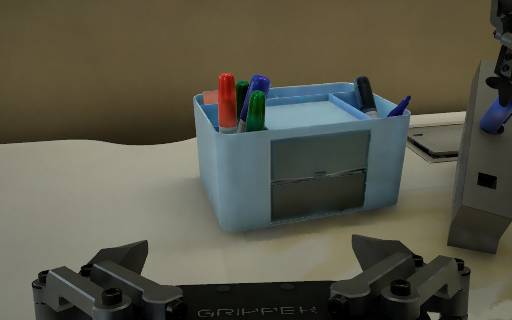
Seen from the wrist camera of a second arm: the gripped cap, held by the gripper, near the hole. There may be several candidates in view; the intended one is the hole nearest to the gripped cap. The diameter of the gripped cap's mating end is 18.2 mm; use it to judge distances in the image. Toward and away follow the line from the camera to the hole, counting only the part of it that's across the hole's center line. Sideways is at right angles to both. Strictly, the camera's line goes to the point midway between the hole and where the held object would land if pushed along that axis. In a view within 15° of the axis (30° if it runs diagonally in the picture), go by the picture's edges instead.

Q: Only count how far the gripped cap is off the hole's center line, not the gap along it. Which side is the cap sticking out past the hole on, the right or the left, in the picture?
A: left
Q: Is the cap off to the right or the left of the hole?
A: It's off to the left.
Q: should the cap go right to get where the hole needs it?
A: yes
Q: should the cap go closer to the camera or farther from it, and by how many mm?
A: farther from the camera, 2.6 mm
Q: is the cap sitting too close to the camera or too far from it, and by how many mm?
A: too close to the camera, 2.6 mm
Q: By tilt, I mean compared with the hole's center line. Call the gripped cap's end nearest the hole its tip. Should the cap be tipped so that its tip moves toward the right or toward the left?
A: Its tip should move toward the right.
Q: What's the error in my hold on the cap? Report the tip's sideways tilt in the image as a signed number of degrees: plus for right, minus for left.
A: -8°
